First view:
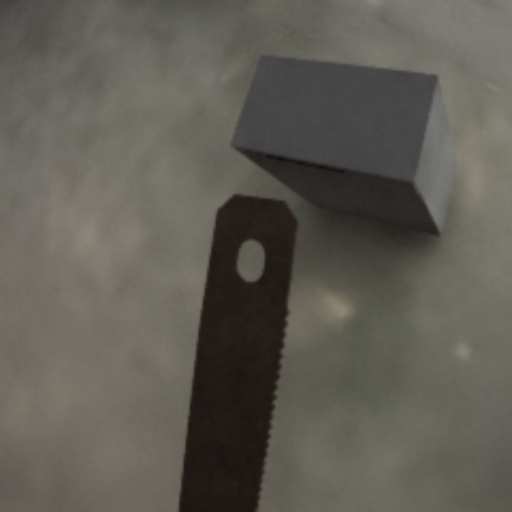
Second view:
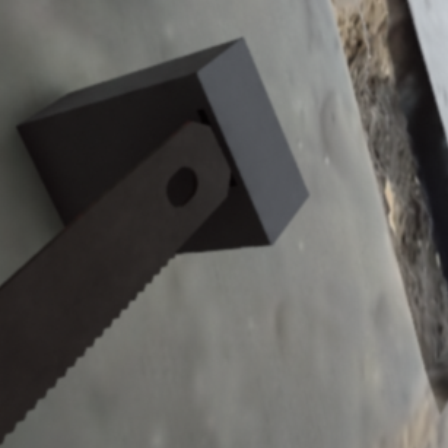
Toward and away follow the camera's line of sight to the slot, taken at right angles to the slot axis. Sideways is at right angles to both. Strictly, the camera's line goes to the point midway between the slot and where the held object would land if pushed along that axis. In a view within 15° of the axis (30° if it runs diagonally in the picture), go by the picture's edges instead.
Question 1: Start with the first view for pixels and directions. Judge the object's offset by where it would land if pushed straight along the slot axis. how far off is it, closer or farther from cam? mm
closer, 7.2 mm
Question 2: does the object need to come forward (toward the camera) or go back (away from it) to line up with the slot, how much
back, 7.2 mm
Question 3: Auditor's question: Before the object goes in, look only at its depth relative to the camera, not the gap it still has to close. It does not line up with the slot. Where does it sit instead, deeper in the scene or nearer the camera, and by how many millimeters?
Nearer the camera, 7.2 mm
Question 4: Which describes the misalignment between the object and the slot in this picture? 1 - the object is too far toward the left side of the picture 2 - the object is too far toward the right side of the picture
1
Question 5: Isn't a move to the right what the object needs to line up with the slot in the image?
Yes
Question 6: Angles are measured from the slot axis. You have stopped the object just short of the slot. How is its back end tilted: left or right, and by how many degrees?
Right, 10°
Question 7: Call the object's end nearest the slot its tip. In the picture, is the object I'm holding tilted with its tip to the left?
Yes
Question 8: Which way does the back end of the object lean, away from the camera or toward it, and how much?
Away from the camera, 7 degrees.
